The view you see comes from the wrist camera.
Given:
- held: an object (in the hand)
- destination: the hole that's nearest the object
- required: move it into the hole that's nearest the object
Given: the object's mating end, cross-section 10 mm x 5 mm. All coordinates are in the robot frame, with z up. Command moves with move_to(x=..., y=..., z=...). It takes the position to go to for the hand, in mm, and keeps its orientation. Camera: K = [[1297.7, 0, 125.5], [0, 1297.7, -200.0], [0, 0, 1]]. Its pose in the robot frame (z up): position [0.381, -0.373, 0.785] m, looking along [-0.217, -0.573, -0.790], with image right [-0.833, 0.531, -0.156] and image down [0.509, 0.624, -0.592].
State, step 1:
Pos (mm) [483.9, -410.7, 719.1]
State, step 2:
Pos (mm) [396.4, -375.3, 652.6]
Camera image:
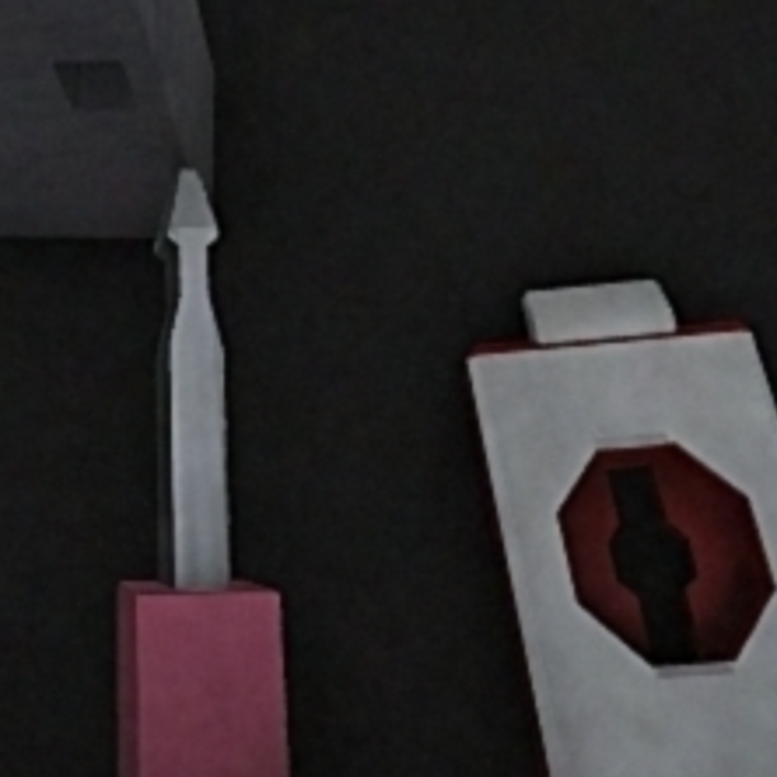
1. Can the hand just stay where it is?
move_to(x=396.4, y=-375.3, z=652.6)

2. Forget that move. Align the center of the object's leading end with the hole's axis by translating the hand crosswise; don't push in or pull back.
move_to(x=404.1, y=-380.8, z=653.4)
